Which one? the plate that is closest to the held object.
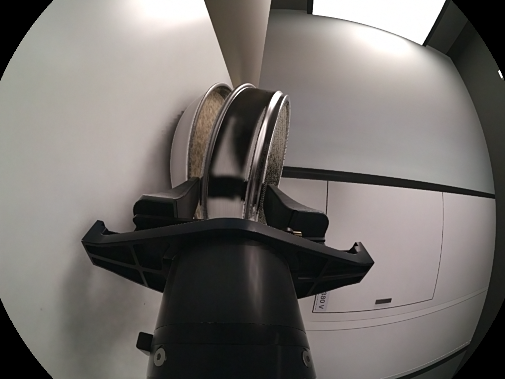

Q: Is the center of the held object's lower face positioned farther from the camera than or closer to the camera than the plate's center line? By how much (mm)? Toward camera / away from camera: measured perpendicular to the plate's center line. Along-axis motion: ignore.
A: Hard to tell from this view: somewhere between 20.0 mm closer and 0.0 mm. A closer look or another angle would help.
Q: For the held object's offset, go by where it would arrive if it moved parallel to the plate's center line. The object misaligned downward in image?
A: Yes
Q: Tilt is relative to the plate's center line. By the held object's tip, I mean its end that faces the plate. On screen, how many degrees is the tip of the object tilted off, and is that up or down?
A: 7°, up
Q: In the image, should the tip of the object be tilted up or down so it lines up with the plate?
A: down
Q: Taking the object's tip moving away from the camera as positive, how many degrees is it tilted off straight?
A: 4°
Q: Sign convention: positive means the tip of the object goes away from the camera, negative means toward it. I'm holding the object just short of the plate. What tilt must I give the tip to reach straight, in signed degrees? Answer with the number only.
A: -4
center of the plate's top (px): [226, 162]
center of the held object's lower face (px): [239, 165]
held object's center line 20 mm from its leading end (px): [253, 168]
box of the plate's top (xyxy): [189, 82, 243, 241]
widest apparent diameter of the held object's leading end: 163 px
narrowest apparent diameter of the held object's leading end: 54 px
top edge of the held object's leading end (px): [254, 90]
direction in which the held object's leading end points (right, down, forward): [-0.96, -0.22, 0.20]
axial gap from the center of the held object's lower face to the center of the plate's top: 21.0 mm
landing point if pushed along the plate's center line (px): [223, 164]
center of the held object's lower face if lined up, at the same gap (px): [241, 163]
